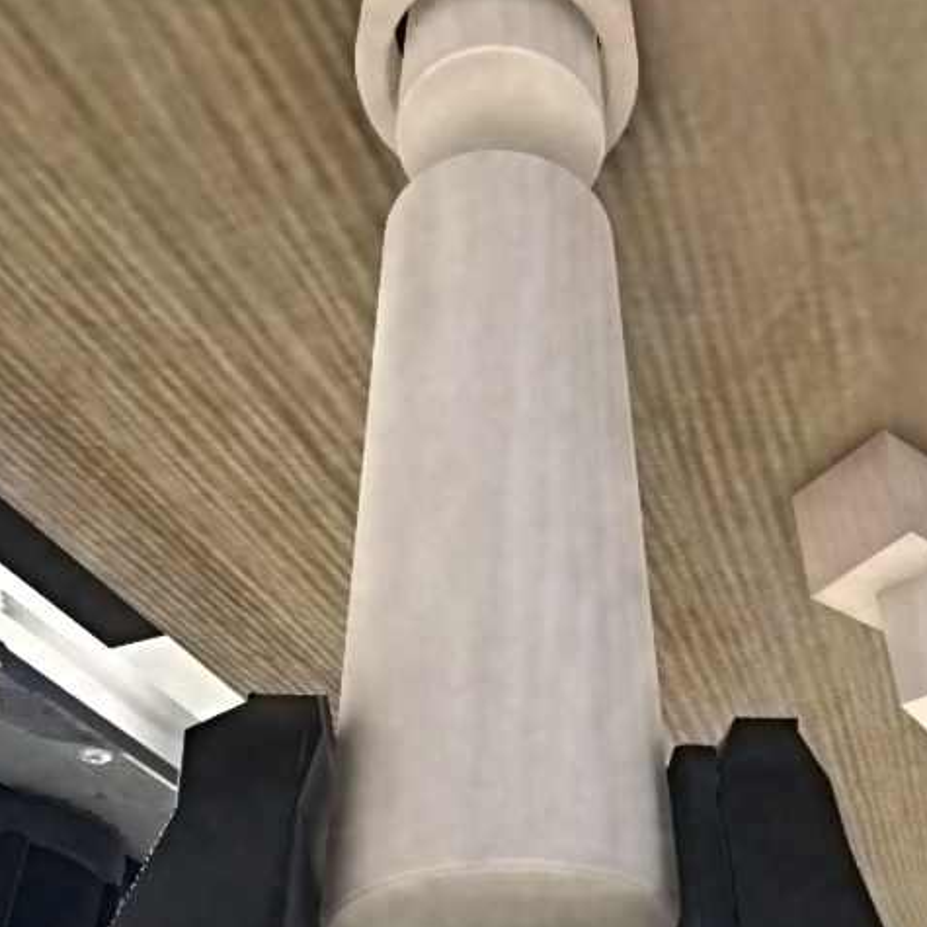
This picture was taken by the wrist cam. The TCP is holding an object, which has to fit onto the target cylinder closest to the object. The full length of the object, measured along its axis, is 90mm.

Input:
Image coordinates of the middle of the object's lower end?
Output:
(500, 249)
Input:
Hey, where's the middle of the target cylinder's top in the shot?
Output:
(501, 147)
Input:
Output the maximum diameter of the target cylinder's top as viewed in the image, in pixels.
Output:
212
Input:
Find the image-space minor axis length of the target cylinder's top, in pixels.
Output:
185
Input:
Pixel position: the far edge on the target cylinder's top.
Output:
(499, 234)
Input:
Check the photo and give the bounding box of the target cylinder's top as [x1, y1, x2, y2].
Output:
[394, 47, 605, 233]
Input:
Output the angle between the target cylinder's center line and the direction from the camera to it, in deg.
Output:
33
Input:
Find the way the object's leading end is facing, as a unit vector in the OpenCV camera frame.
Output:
[-0.06, -0.78, 0.62]
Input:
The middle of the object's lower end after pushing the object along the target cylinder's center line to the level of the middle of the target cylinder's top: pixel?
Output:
(501, 167)
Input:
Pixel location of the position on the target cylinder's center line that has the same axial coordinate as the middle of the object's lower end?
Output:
(499, 229)
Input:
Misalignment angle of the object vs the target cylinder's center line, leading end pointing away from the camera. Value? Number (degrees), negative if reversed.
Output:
1
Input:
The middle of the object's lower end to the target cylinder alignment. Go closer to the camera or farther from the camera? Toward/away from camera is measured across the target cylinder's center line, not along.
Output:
Closer
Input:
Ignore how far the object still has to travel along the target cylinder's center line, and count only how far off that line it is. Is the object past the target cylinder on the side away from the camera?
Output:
Yes
